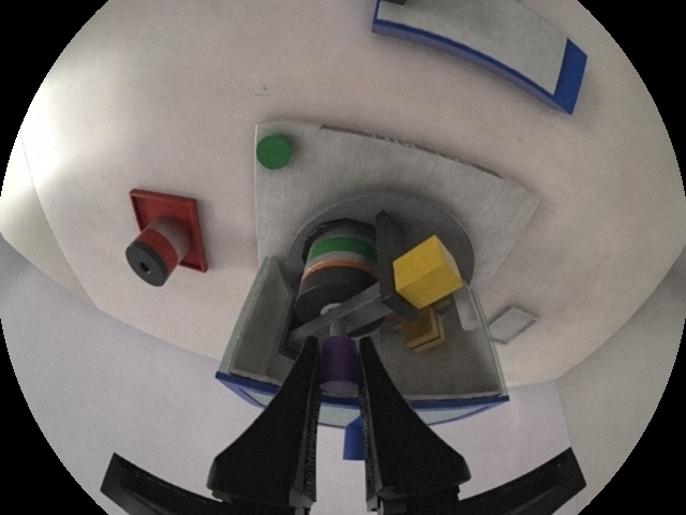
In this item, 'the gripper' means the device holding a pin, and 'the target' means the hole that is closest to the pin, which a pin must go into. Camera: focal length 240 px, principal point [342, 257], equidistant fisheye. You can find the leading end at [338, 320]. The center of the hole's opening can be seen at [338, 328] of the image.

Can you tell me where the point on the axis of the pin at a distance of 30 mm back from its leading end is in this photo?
[339, 374]
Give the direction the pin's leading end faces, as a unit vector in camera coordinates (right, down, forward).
[-0.01, -0.63, 0.77]
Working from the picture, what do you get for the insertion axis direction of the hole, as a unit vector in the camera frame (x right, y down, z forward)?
[0.08, -0.65, 0.76]
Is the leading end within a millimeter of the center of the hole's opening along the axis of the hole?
yes
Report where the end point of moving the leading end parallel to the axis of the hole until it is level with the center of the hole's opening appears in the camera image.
[338, 319]
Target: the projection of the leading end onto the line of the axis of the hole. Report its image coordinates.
[338, 329]
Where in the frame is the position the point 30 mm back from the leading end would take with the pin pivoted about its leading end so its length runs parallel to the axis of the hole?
[332, 375]
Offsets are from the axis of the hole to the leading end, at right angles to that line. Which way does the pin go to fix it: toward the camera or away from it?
Away from the camera, 9.0 mm.
